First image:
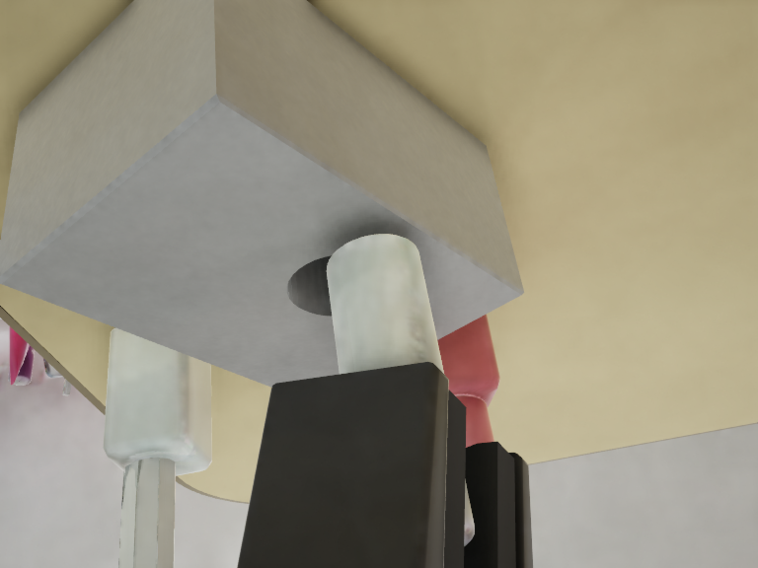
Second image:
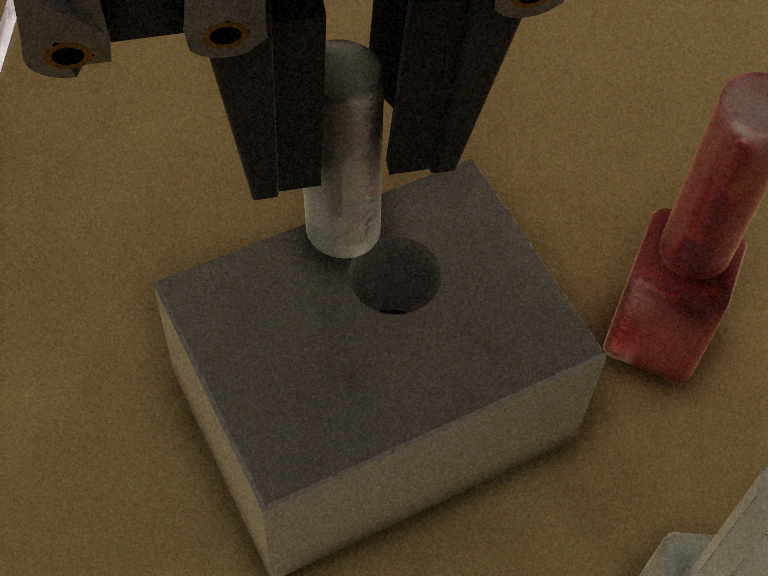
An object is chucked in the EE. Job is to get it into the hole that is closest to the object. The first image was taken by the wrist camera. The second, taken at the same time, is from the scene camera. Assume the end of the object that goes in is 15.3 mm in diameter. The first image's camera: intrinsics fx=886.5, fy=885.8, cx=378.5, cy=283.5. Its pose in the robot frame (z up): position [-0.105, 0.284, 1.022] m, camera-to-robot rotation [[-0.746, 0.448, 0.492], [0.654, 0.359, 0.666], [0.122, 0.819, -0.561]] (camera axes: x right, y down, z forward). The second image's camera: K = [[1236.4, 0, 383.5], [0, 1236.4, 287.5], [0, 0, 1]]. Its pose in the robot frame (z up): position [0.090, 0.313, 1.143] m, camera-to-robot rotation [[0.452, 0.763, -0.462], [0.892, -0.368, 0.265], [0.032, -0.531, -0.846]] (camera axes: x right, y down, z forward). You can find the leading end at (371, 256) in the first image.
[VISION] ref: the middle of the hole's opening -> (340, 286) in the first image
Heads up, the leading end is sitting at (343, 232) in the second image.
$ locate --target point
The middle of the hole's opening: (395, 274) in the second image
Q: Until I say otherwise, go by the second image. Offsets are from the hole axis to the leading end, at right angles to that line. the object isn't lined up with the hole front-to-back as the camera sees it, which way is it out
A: back, away from the camera
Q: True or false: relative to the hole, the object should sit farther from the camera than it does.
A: False
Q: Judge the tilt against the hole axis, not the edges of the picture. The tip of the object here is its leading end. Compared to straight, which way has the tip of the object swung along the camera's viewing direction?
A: Toward the camera
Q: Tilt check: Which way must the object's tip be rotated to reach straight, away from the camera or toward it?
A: The tip must be rotated 2° away from the camera.
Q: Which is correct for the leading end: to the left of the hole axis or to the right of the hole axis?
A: Left
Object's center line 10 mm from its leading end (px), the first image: (381, 308)
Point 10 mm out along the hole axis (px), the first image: (346, 336)
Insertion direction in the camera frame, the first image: [-0.12, -0.82, 0.56]
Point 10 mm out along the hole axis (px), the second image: (397, 246)
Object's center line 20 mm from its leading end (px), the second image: (343, 168)
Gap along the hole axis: 3 mm
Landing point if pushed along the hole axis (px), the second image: (343, 240)
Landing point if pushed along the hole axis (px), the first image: (369, 241)
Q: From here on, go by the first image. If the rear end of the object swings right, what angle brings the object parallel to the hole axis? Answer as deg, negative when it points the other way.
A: -2
